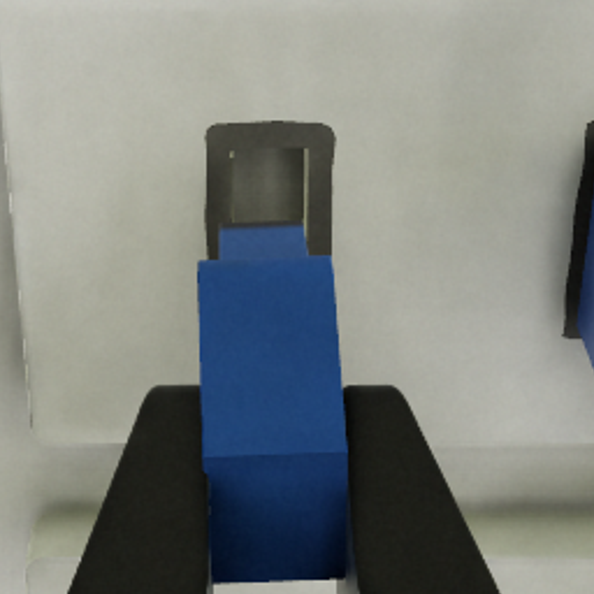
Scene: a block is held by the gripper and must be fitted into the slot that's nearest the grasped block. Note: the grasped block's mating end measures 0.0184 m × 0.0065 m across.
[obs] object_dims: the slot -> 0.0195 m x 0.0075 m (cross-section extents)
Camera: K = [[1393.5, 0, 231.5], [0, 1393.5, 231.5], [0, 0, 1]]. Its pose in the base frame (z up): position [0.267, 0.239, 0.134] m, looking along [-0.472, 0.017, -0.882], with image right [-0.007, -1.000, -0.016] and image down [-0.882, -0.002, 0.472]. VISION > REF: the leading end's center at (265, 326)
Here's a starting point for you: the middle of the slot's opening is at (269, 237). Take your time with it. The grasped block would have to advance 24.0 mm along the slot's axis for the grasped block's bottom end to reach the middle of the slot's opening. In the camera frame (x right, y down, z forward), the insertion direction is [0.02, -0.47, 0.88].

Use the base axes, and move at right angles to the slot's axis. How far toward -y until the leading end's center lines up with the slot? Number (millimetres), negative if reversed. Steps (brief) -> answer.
Move to the right ≈ 0.5 mm, along [0.02, -1.00, 0.00]
Move away from the viewer ≈ 4.8 mm, along [-1.00, -0.02, 0.00]
y: 0.5 × -1.0 + 4.8 × -0.02 = -0.6 mm
So: 0.6
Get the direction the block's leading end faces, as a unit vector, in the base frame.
[-0.07, 0.02, -1.00]
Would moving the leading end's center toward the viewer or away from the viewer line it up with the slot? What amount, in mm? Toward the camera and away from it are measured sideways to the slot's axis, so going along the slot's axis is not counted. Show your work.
Leading end at (265, 326), slot at (269, 237)
Gap along the axis ≈ 24.0 mm
Pushed straight in, it lands at (263, 193)
Its miss has a component of 44.5 px toward the viewer
Scale that way ≈ 9.2 px/mm
Offset = 44.5 / 9.2 = 4.8 mm
So: Away, 4.8 mm
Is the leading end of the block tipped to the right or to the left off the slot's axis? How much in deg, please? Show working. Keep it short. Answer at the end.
Leading end at (265, 326)
20 mm back along its center line: (273, 465)
If it were straight, that would be at (266, 483)
The difference has a component of 7.4 px to the right
At about 14.8 px/mm, that's 7.4 / 14.8 = 0.5 mm
Its tail end leans asin(0.5 / 20) = 1° that way, so its leading end points to the left
So: Left, 1°
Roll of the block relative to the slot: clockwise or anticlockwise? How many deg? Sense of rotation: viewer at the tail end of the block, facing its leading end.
Anticlockwise, 2°
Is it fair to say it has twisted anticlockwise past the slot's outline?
Yes
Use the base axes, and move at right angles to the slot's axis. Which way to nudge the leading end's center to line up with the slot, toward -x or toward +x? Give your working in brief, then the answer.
Move to the right ≈ 0.5 mm, along [0.02, -1.00, 0.00]
Move away from the viewer ≈ 4.8 mm, along [-1.00, -0.02, 0.00]
x: 0.5 × 0.02 + 4.8 × -1.0 = -4.8 mm
So: -x
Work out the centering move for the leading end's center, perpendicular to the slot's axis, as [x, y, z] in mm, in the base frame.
[-4.8, -0.6, 0.0]
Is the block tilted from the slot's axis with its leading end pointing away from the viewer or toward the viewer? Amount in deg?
Away, 4°
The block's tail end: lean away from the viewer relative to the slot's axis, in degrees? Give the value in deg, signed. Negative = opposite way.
-4
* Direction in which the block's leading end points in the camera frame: [-0.01, -0.40, 0.91]
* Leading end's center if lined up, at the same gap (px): (271, 376)
